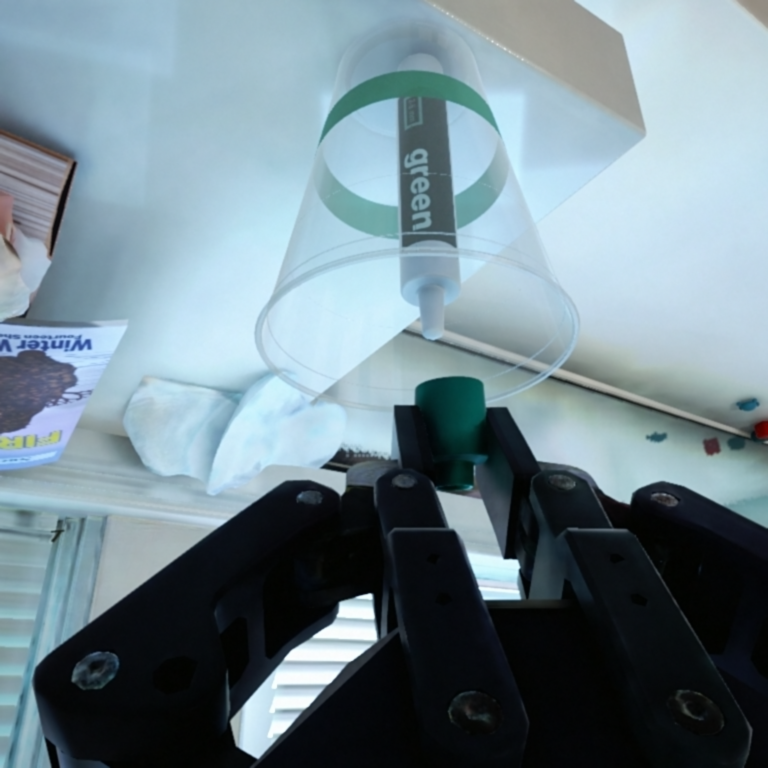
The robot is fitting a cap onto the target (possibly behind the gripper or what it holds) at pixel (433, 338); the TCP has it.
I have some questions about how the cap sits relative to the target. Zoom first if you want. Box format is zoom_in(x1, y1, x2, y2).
zoom_in(360, 290, 600, 530)
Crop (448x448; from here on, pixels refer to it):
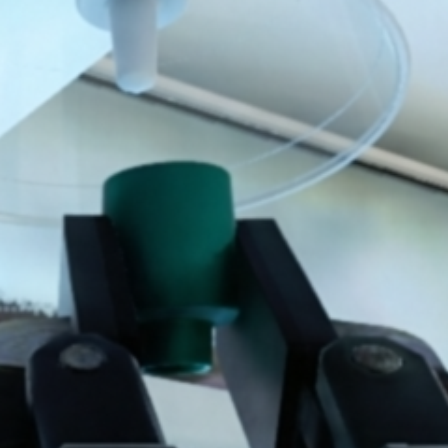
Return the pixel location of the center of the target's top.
(136, 89)
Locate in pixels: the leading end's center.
(165, 178)
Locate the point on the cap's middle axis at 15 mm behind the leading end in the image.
(169, 281)
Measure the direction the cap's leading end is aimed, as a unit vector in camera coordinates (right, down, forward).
[-0.01, -0.95, 0.32]
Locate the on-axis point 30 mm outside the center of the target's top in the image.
(145, 274)
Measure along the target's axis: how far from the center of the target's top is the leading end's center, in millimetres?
17 mm
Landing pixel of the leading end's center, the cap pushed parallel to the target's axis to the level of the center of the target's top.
(159, 73)
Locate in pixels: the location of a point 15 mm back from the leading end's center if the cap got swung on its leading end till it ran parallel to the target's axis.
(171, 277)
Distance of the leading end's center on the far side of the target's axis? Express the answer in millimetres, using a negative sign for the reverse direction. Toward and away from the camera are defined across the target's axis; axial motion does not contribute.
-4
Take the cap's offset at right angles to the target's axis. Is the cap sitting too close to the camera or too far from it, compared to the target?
Too close
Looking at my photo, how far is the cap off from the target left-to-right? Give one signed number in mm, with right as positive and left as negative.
+4 mm
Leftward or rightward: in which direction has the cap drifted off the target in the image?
Rightward
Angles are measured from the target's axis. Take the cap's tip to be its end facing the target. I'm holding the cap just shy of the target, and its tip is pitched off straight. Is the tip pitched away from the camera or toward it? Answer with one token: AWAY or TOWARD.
TOWARD
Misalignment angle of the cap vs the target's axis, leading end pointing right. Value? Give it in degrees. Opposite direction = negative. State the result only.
1
